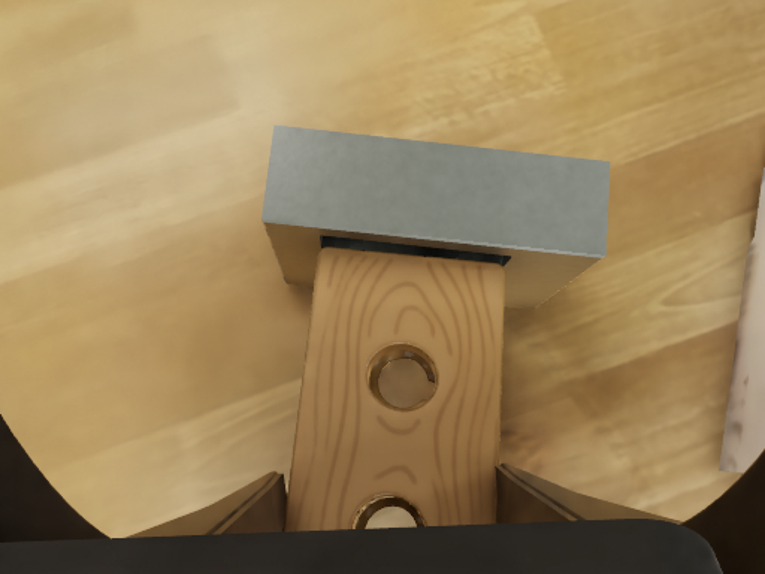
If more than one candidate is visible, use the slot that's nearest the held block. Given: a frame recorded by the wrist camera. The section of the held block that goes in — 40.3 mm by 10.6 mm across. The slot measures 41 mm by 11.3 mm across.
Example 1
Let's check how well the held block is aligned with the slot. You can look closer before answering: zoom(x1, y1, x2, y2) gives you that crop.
zoom(180, 120, 570, 510)
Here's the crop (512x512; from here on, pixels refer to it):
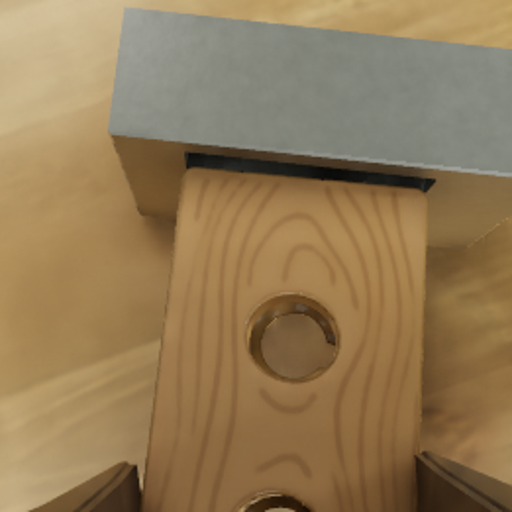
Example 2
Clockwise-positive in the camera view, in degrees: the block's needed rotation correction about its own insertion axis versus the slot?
4°
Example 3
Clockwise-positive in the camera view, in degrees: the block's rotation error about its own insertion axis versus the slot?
-4°
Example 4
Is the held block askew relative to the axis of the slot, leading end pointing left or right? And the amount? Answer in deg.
0 degrees
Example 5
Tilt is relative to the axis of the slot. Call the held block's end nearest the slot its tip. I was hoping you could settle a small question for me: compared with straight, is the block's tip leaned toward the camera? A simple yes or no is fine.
No
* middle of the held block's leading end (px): [304, 181]
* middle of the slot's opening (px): [308, 173]
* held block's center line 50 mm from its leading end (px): [278, 488]
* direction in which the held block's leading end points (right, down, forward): [0.09, -0.94, 0.33]
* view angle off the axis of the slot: 76 degrees
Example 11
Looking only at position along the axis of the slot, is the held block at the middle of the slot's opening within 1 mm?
yes
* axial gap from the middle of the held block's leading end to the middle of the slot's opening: 0.001 m
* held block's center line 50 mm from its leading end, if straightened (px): [275, 488]
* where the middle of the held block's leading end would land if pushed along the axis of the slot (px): [304, 176]
